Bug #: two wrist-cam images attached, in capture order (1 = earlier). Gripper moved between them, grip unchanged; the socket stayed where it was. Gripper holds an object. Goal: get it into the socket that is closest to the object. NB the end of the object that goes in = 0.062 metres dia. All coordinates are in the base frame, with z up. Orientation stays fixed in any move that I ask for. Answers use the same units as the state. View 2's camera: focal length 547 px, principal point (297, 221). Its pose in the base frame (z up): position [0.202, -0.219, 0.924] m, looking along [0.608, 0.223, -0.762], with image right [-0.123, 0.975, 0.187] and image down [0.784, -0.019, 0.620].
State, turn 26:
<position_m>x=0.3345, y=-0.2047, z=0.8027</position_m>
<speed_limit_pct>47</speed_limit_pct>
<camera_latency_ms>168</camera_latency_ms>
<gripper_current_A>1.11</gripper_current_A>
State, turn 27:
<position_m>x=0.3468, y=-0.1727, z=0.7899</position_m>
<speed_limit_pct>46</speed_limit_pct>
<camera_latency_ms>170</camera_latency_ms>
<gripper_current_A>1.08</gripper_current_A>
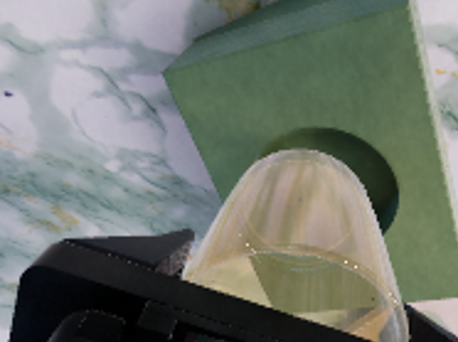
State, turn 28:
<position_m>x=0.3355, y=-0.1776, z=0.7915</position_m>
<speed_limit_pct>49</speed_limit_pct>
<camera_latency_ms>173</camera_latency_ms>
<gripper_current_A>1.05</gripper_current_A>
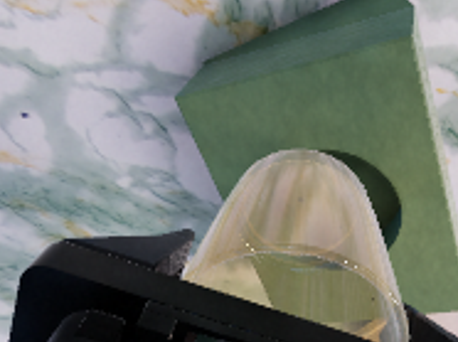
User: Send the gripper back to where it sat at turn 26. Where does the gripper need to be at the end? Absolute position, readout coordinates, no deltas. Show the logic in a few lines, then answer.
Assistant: Now at x=0.3355, y=-0.1776, z=0.7915
Move by x=-0.0010, y=-0.0271, z=0.0112
x: 0.3355 - 0.0010 = 0.3345
y: -0.1776 - 0.0271 = -0.2047
z: 0.7915 + 0.0112 = 0.8027
=> x=0.3345, y=-0.2047, z=0.8027
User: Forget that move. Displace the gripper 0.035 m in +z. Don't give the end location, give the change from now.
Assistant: x=0.0000, y=0.0000, z=0.0350
